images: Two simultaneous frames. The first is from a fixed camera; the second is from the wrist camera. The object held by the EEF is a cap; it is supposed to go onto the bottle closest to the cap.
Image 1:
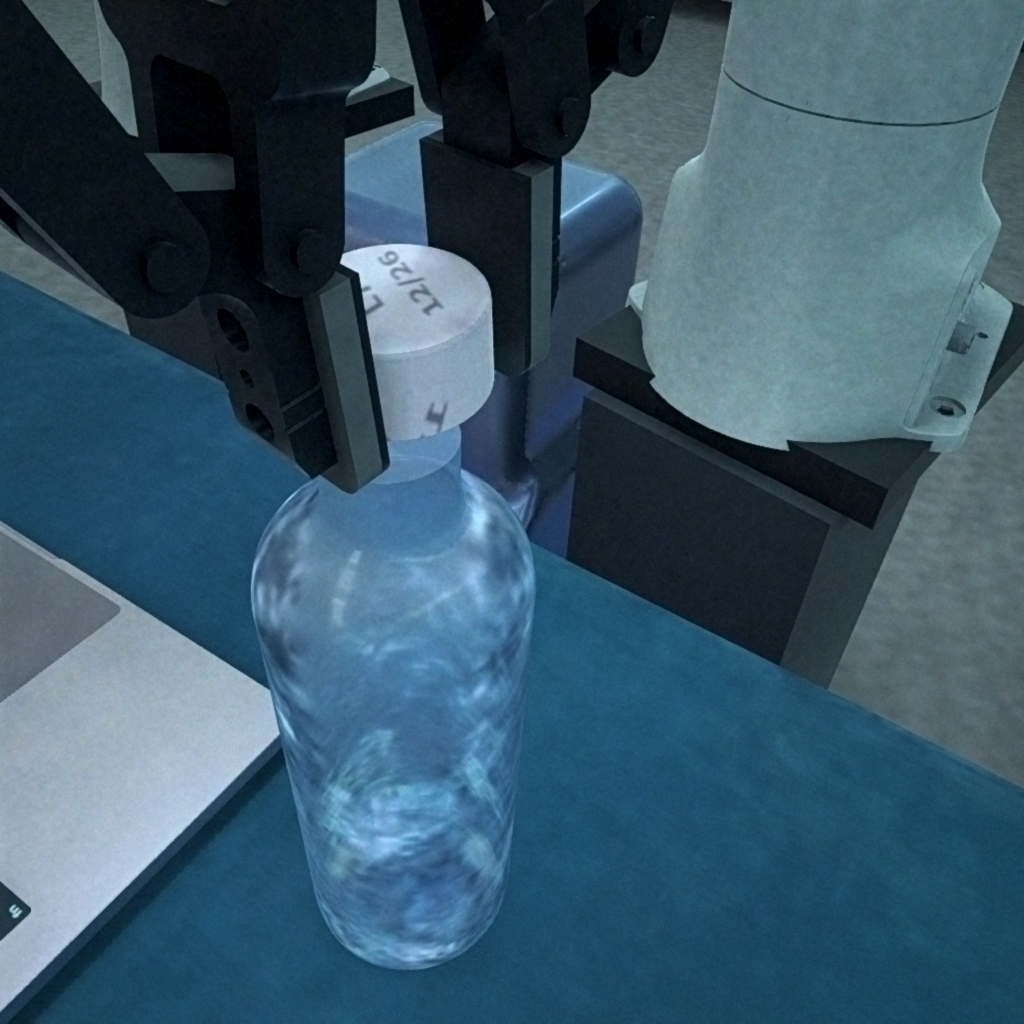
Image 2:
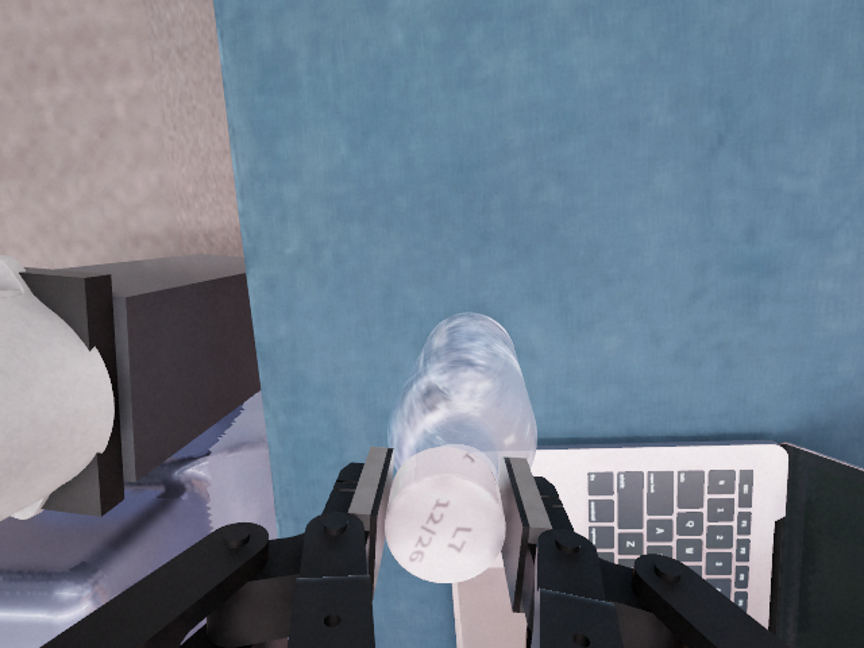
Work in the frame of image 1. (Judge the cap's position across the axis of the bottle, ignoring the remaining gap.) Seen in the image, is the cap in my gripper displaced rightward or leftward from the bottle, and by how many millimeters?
Rightward, 2.6 mm
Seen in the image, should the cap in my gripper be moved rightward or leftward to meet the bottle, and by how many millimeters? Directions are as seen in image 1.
Leftward, 2.6 mm
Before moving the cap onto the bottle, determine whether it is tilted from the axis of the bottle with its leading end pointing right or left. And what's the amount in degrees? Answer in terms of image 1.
Right, 3°
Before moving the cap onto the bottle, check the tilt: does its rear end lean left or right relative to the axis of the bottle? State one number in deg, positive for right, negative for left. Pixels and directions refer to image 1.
-3
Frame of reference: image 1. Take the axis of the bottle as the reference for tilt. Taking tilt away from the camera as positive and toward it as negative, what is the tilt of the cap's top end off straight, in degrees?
-3°
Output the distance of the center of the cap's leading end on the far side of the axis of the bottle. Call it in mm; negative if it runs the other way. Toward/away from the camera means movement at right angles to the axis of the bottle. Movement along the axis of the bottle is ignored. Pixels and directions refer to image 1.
1.5
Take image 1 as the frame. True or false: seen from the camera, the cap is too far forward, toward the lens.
False
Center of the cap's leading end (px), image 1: (399, 379)
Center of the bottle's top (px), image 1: (388, 435)
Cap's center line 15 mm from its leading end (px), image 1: (391, 304)
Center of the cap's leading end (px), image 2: (444, 497)
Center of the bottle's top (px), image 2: (456, 482)
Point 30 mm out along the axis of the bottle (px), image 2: (450, 541)
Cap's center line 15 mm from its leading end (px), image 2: (444, 527)
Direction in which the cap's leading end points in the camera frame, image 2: [0.03, -0.19, 0.98]
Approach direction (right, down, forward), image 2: [0.11, -0.19, 0.98]
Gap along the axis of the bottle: 10.7 mm
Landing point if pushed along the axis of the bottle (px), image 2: (447, 479)
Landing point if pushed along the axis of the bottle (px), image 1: (402, 429)
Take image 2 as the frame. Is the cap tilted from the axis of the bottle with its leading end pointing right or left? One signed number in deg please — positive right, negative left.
-4
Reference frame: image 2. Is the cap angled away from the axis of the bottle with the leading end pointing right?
No
